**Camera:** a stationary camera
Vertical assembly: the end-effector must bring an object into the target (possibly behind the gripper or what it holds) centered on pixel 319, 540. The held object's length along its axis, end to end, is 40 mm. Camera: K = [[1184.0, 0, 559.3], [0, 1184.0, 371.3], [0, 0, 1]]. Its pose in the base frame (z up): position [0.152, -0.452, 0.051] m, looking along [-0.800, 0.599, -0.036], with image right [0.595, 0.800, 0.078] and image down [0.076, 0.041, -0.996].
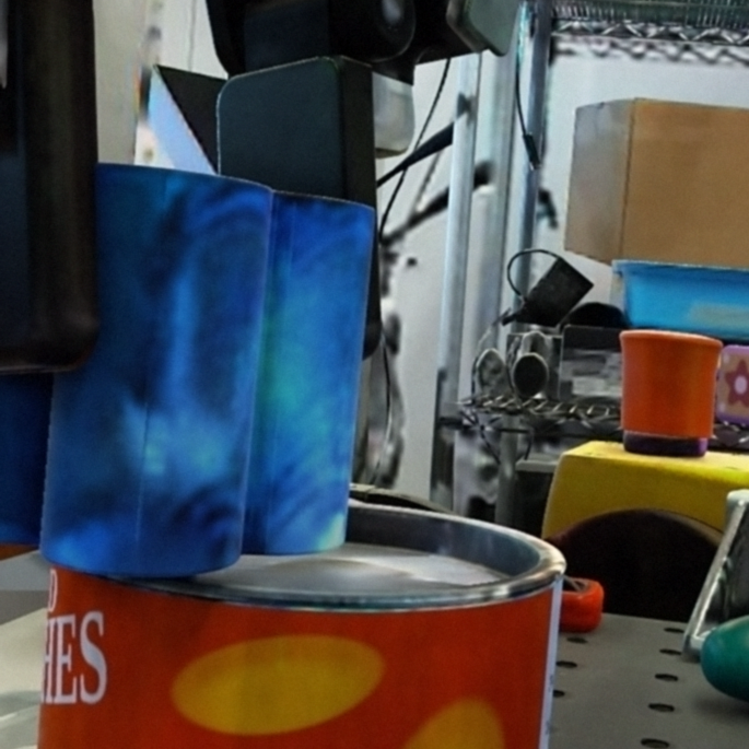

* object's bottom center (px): (152, 532)
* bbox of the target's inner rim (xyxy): [85, 504, 539, 592]
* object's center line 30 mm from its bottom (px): (174, 273)
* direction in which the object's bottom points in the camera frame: [-0.10, 0.99, 0.05]
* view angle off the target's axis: 79°
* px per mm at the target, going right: 7.8
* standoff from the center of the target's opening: 3 mm
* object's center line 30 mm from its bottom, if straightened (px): (169, 272)
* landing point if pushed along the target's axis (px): (150, 558)

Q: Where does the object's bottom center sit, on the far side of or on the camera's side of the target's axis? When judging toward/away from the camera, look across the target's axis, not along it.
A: camera's side

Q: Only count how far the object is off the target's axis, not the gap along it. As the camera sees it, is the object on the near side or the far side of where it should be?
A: the near side

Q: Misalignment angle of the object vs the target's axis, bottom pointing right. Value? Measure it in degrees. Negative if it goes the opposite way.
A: -1

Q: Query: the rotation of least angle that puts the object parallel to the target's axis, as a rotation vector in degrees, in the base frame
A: [1, -1, 0]

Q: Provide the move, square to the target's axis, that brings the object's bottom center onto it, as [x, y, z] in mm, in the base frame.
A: [-5.3, 23.7, 0.0]

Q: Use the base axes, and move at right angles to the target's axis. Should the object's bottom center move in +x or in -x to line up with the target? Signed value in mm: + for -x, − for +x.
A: 5

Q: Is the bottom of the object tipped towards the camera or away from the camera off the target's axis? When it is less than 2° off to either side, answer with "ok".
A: ok

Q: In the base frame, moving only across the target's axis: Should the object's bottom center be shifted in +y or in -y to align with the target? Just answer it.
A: +y

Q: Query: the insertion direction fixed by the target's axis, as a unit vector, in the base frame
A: [0.00, 0.00, -1.00]
